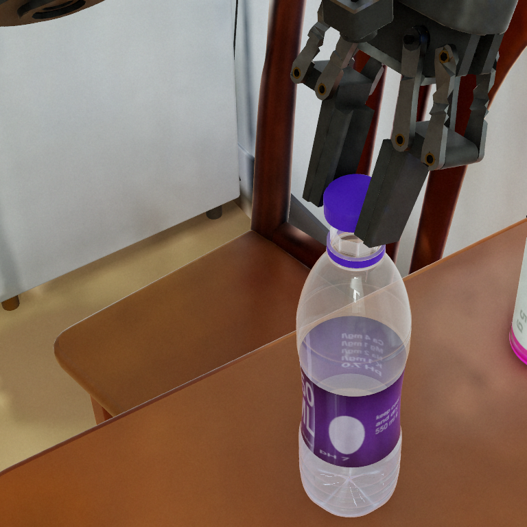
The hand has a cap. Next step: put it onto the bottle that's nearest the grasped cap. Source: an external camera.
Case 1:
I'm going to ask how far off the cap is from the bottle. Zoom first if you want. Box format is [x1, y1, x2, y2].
[300, 170, 400, 270]
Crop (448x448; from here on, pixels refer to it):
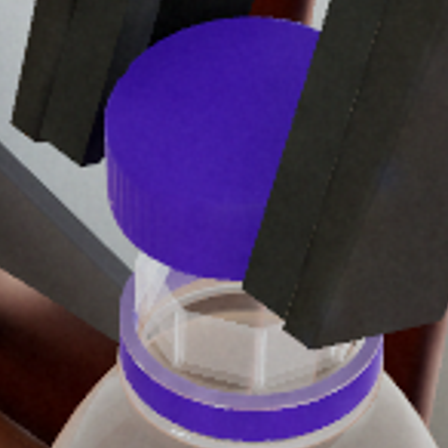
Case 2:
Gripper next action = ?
Tilt the cap's top 5° to the right and 3° further from the camera, pivoting on its leading end. Shift the cap 3.2 mm nearer to the camera. Then guide it straight on.
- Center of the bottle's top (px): (253, 257)
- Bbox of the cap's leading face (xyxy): [107, 84, 390, 282]
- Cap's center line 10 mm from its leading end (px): (242, 118)
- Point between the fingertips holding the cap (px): (227, 206)
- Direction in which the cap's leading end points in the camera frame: [0.13, 0.68, 0.72]
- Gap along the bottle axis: 8.8 mm
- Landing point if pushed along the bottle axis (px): (246, 238)
